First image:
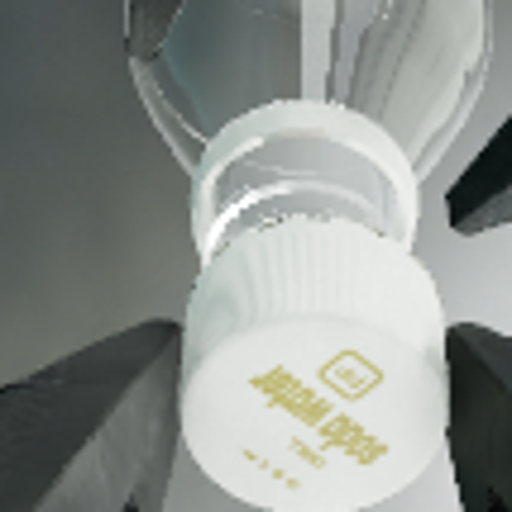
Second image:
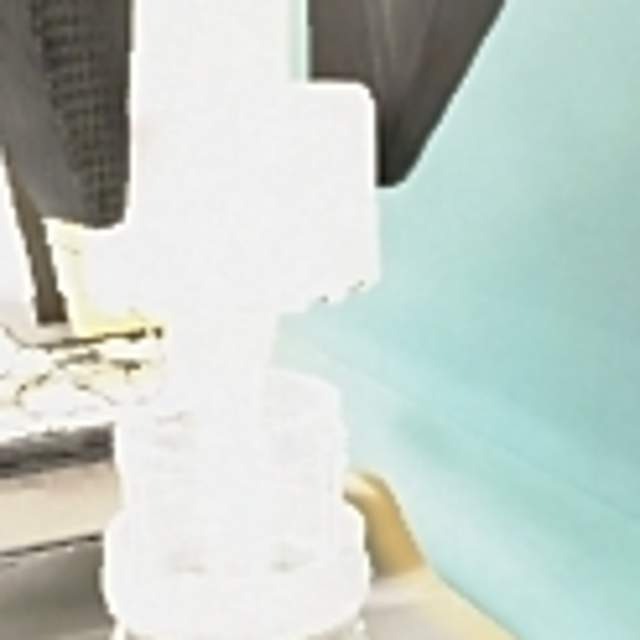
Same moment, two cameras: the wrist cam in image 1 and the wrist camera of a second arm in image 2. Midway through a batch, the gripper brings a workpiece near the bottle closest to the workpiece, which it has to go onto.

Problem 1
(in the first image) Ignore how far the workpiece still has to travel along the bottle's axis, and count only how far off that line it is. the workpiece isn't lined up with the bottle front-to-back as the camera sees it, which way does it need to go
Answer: back, away from the camera
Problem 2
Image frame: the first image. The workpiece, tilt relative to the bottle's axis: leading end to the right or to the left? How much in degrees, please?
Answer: Left, 1°
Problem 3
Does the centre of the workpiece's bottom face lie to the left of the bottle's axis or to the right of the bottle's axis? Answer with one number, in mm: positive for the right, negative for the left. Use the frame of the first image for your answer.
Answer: 1.7
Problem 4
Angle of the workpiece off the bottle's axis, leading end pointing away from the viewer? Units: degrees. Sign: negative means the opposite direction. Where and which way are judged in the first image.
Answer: -1
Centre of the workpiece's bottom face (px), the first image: x=314, y=322
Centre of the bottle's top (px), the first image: x=301, y=288
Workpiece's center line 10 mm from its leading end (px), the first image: x=314, y=374
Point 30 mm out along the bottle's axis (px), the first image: x=297, y=437
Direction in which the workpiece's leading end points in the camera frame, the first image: [-0.05, -0.55, 0.83]
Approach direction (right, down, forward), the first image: [-0.04, -0.53, 0.85]
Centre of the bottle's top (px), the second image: x=228, y=399
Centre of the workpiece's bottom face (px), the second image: x=231, y=285
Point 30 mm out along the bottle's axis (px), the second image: x=215, y=114
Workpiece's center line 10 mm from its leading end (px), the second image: x=224, y=185
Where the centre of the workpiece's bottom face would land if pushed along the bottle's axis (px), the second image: x=236, y=411
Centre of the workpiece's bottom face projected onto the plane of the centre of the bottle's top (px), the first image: x=315, y=261
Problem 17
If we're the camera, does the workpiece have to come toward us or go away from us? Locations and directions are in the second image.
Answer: away from us
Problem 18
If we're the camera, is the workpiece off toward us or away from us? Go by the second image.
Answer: toward us
